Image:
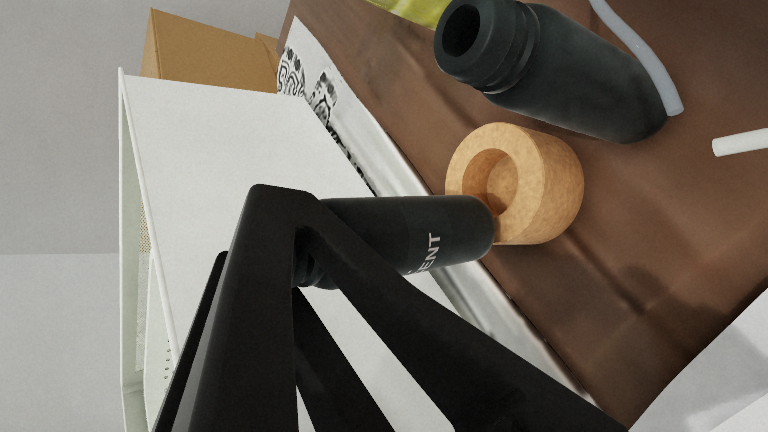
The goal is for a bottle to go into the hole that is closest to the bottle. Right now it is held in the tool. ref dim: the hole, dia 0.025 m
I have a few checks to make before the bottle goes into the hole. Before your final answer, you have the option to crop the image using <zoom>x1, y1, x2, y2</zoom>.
<zoom>260, 60, 570, 370</zoom>
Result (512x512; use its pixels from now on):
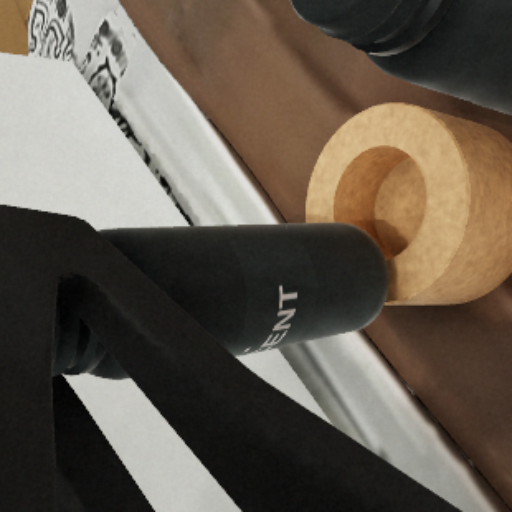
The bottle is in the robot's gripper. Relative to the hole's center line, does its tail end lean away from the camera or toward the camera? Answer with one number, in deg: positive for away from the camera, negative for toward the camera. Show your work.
If it were straight, the bottle would be seen about 41° from end-on
It's seen about 36° from end-on
Its tail end leans 41 - 36 = 5° toward the camera, so its leading end points away from the camera
Answer: -5
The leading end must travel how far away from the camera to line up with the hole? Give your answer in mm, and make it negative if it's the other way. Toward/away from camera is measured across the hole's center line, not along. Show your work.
Leading end at [345, 276], hole at [376, 203]
Gap along the axis ≈ 5.0 mm
Pushed straight in, it lands at [360, 277]
Its miss has a component of 9.6 px away from the camera
Scale that way ≈ 3.63 px/mm
Offset = 9.6 / 3.63 = 2.6 mm
Answer: -2.6
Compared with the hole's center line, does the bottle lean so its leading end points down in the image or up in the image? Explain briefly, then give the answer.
Leading end at [345, 276]
30 mm back along its center line: [249, 288]
If it were straight, that would be at [238, 273]
The difference has a component of 12.9 px down in the image
At about 5.32 px/mm, that's 12.9 / 5.32 = 2.4 mm
Its tail end leans asin(2.4 / 30) = 5° that way, so its leading end points up in the image
Answer: up
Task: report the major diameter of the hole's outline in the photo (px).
117
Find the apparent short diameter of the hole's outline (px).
92
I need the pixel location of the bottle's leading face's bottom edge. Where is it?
[342, 330]
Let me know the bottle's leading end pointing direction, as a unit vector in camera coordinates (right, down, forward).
[0.73, -0.05, 0.68]
